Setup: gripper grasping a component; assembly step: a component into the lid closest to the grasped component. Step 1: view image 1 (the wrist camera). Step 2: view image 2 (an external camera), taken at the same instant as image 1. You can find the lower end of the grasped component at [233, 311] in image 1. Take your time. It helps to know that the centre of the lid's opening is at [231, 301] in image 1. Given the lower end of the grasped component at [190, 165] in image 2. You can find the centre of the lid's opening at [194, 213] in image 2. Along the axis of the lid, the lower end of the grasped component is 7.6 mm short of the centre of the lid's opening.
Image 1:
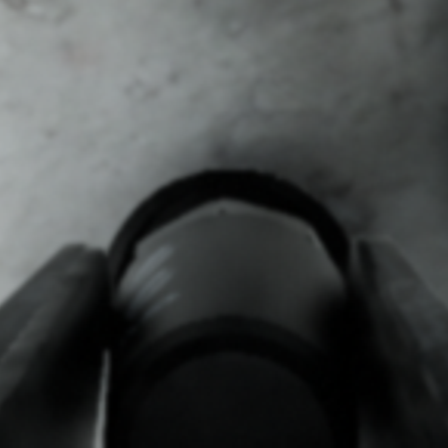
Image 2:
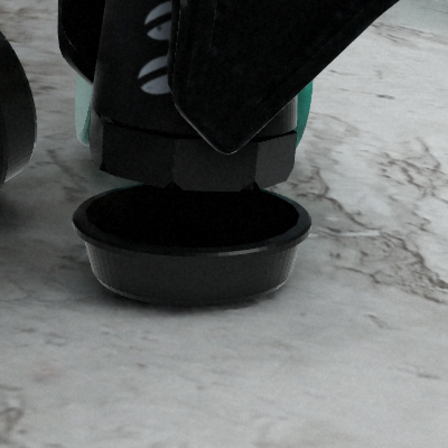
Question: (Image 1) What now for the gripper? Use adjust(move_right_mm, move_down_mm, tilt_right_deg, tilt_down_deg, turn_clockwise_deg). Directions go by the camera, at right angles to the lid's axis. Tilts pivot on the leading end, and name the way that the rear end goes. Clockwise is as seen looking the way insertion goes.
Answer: adjust(-0.3, 0.5, 0, -5, 0)

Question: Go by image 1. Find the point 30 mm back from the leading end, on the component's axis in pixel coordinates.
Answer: [231, 405]

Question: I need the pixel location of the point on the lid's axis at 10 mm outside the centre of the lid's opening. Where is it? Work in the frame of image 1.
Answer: [230, 320]

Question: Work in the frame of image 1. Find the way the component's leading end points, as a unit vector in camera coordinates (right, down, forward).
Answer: [-0.01, -0.08, 1.00]

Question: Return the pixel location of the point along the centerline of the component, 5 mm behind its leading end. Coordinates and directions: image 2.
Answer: [193, 134]

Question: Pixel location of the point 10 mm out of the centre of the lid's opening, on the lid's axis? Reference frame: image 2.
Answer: [194, 150]

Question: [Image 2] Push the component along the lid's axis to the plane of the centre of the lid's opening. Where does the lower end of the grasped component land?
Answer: [190, 212]

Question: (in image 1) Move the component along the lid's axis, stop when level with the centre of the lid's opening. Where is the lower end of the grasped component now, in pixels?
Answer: [233, 297]
